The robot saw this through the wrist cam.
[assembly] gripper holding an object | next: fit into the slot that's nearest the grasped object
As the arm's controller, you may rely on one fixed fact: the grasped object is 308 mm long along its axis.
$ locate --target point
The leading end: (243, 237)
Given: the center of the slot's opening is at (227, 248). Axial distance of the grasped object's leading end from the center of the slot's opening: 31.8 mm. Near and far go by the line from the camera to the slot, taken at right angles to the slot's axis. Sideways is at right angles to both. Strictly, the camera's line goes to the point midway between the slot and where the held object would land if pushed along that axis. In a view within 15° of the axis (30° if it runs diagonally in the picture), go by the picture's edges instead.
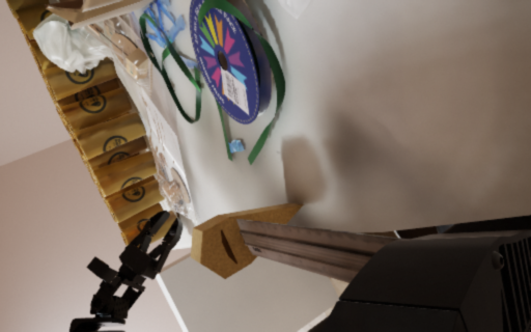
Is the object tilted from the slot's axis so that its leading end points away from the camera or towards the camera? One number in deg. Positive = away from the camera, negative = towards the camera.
-3
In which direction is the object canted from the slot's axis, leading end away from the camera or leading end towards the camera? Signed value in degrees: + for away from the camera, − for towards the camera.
-3
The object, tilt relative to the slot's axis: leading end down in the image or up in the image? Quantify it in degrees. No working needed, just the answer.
2° down
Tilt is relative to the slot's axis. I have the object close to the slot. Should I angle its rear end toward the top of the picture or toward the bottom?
Bottom
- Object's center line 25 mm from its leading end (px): (257, 240)
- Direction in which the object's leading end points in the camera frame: [-0.44, 0.07, 0.89]
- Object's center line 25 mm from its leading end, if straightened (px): (255, 240)
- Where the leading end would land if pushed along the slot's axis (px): (231, 233)
